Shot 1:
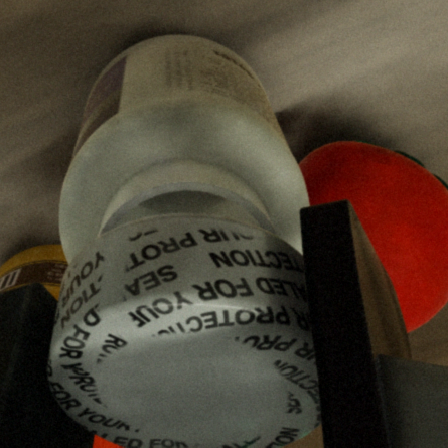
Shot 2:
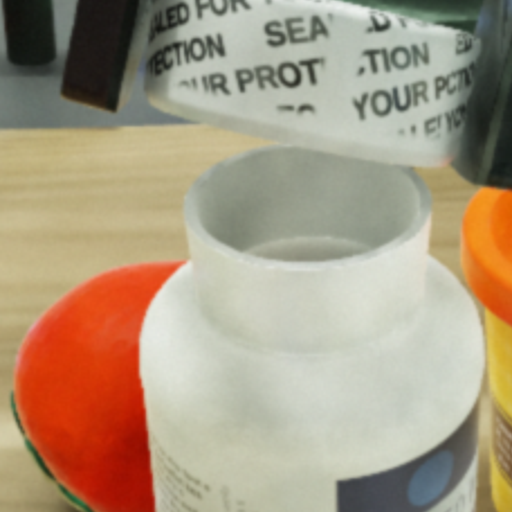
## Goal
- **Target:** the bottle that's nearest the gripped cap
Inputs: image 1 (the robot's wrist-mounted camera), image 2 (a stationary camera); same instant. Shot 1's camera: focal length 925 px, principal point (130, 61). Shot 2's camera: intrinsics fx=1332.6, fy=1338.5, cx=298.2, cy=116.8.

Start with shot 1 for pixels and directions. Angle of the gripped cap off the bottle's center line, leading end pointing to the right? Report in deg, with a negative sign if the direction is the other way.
3
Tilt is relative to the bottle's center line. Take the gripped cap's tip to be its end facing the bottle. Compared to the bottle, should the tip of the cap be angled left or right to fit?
Left.
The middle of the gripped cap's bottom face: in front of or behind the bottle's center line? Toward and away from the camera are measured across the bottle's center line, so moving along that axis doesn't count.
In front
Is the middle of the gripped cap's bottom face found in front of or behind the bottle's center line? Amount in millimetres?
In front, 2 mm
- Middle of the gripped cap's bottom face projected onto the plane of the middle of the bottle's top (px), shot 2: (301, 206)
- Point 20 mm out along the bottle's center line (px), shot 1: (192, 339)
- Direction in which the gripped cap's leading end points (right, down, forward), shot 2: [-0.19, 0.98, 0.07]
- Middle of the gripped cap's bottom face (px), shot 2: (299, 136)
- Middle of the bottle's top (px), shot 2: (307, 199)
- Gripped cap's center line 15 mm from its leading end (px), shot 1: (189, 382)
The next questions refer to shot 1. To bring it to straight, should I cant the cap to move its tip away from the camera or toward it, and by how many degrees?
Tip away from the camera, 26°
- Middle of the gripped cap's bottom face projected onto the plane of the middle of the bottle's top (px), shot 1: (187, 262)
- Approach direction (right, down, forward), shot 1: [0.03, -0.23, 0.97]
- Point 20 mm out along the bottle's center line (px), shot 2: (303, 55)
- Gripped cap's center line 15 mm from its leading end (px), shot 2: (322, 14)
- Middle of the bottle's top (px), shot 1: (187, 274)
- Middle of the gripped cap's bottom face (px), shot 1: (189, 292)
